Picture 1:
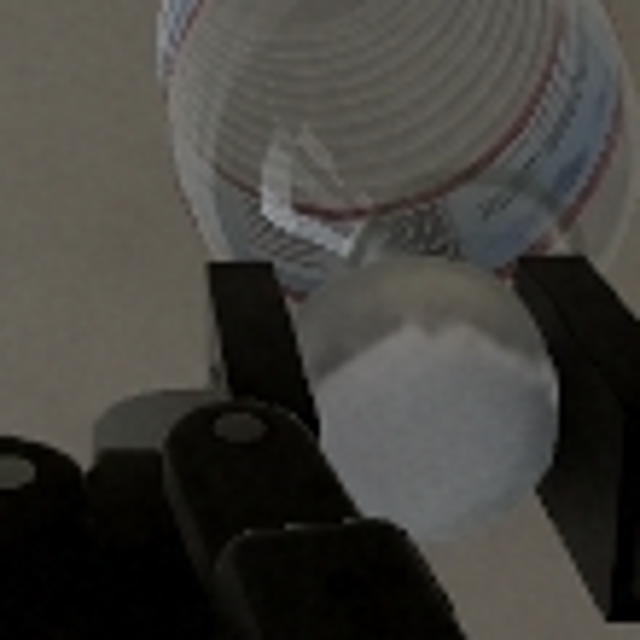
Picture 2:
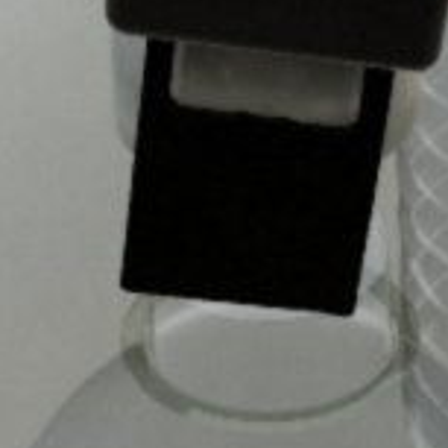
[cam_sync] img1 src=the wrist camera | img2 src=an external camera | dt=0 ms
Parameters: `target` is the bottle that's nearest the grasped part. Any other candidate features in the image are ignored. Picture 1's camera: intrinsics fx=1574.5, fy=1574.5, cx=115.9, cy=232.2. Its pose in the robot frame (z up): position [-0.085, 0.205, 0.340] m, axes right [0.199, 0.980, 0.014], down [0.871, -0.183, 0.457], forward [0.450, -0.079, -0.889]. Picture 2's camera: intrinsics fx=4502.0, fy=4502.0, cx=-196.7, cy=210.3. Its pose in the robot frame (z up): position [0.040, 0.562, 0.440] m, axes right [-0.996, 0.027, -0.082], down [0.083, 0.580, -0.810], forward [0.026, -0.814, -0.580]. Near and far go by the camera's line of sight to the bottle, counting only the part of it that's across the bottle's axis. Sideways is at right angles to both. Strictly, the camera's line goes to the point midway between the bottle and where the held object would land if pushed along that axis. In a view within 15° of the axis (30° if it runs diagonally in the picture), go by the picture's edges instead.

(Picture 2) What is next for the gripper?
Move the grasped part 10.3 mm towards the camera. Then push it straight on.
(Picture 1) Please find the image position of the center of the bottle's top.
x=485, y=325
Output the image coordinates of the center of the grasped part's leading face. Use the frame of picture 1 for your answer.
x=402, y=373
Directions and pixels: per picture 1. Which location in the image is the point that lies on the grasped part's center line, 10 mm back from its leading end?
x=421, y=429
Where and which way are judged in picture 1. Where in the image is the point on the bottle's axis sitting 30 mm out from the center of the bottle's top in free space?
x=558, y=493
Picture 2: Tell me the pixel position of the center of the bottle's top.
x=267, y=246
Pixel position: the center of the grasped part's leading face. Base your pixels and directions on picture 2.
x=266, y=108
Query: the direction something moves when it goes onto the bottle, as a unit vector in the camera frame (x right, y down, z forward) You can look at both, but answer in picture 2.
[0.08, 0.81, 0.58]
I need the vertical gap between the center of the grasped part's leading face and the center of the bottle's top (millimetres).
8.3 mm
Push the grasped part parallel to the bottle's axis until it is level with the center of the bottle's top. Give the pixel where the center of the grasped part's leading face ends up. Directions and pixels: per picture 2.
x=268, y=181
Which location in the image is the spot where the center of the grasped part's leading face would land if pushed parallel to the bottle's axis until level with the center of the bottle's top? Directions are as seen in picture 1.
x=389, y=332
